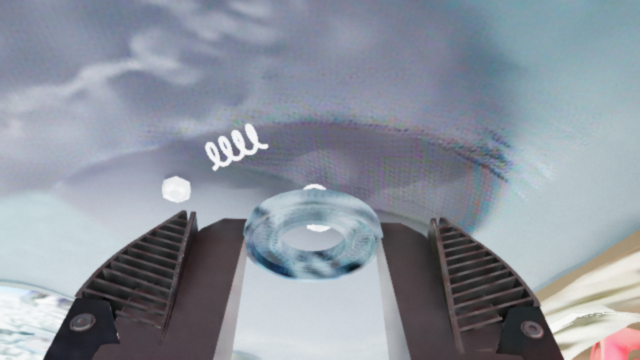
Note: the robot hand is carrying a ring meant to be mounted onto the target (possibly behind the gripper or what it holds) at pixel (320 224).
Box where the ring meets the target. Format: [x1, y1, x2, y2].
[220, 120, 400, 300]
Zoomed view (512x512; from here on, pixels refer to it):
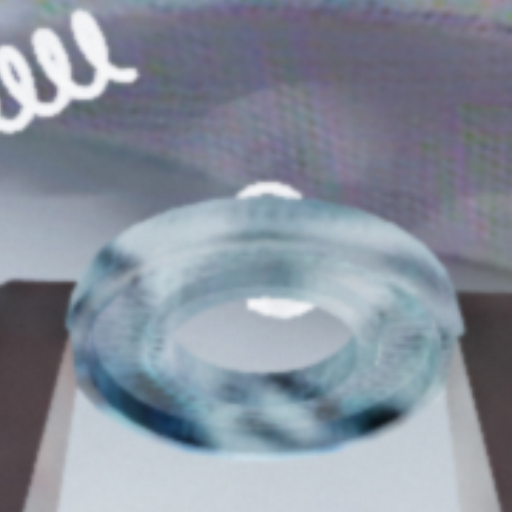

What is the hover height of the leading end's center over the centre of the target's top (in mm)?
5 mm

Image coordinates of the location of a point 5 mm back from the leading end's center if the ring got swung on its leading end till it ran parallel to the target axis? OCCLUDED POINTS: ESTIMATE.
(264, 355)

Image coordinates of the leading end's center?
(263, 321)

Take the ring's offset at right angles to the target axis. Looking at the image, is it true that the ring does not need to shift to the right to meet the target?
No

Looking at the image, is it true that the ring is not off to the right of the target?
Yes

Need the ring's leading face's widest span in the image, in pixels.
387 px

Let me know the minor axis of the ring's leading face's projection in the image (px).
225 px

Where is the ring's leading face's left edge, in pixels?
(70, 325)

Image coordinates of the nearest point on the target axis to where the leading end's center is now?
(286, 328)

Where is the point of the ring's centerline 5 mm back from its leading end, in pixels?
(264, 355)

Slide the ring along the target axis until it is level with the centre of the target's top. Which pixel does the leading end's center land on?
(263, 289)

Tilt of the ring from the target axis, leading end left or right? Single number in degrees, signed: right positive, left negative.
0.6

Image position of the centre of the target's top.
(285, 297)
